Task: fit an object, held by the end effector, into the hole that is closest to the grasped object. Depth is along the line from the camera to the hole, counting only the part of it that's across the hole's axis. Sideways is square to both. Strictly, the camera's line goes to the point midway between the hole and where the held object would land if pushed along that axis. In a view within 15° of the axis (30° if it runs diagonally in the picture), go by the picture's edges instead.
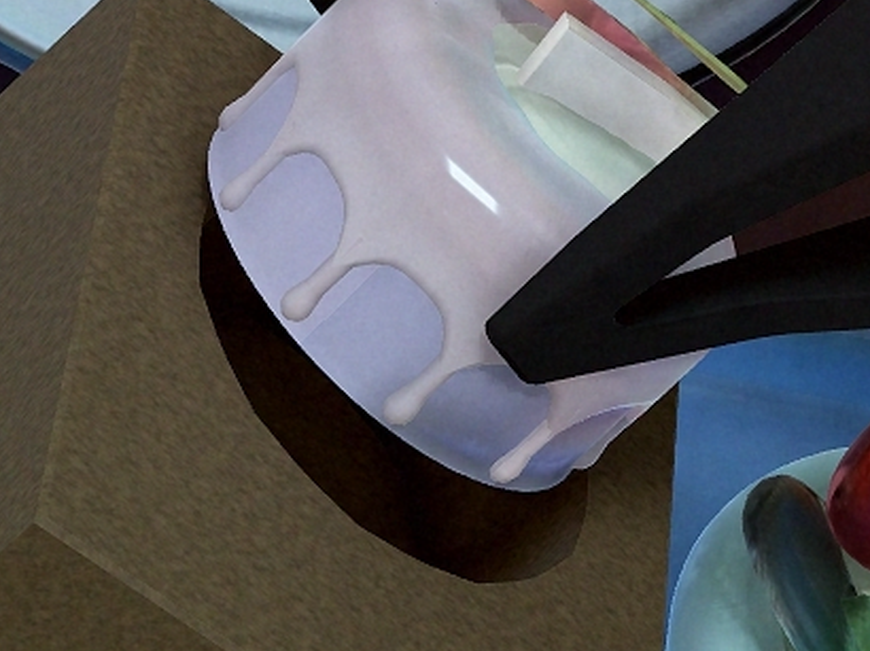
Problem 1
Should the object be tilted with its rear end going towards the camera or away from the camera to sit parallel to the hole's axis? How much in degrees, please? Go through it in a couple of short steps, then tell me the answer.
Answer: If it were straight, the object would be seen about 58° from end-on
It's seen about 66° from end-on
Its rear end leans 66 - 58 = 8° away from the camera, so its leading end points towards the camera
Answer: 8° towards
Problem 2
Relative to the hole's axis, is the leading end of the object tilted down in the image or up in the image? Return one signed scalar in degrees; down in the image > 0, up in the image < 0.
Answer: 3
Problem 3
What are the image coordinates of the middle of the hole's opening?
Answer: (397, 365)
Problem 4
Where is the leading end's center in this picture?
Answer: (395, 299)
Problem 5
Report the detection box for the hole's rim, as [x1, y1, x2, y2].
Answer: [199, 154, 587, 582]
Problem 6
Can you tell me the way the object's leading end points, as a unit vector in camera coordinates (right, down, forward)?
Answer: [-0.66, 0.64, 0.39]
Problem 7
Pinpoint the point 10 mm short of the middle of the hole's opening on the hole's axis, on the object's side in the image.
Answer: (446, 324)
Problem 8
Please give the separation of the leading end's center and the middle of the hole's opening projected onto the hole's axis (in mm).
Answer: 4.9
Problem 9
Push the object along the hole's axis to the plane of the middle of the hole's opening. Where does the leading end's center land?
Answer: (371, 319)
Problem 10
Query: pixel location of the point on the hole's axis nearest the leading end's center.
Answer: (421, 345)
